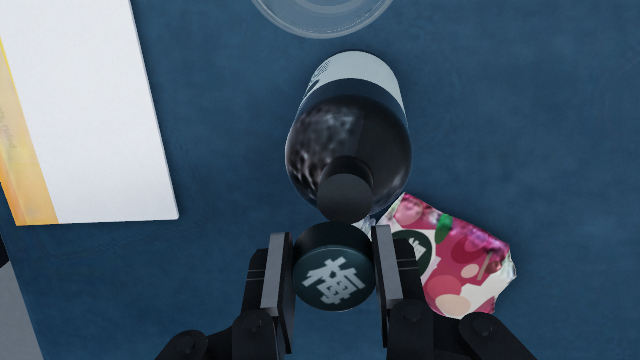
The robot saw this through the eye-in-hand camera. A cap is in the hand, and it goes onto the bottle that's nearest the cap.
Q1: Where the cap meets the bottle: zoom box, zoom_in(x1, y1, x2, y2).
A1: zoom_in(250, 130, 420, 300)
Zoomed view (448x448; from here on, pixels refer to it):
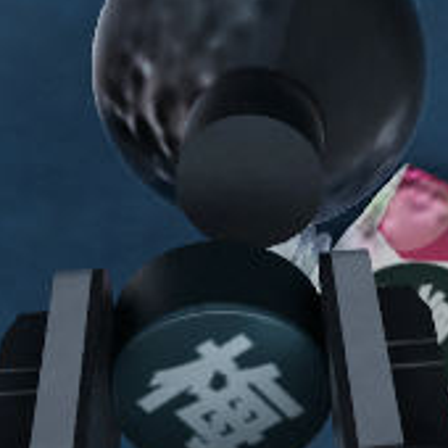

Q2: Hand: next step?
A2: Swing the cap's rear end 5 deg left and 6 deg to the near side, pivoting on its leading end. Shift the cap 2 mm right and 6 mm to the near side. Then guide it straight on.

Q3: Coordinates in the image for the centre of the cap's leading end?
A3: [219, 326]

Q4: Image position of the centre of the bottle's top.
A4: [249, 183]

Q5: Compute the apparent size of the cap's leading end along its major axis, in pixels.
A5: 214

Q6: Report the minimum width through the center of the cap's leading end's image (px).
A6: 169

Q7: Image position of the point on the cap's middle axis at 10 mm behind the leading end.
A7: [220, 373]

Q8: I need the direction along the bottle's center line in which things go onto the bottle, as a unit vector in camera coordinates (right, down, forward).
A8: [0.08, -0.40, 0.91]

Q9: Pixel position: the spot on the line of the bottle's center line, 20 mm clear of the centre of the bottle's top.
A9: [243, 241]

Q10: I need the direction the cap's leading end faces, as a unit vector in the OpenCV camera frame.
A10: [0.01, -0.50, 0.86]

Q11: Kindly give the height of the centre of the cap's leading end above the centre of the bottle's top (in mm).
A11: 35

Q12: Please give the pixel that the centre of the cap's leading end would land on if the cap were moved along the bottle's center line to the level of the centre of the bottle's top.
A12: [232, 213]

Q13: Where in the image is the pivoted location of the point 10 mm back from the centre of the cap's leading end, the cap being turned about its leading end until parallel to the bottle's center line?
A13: [214, 366]
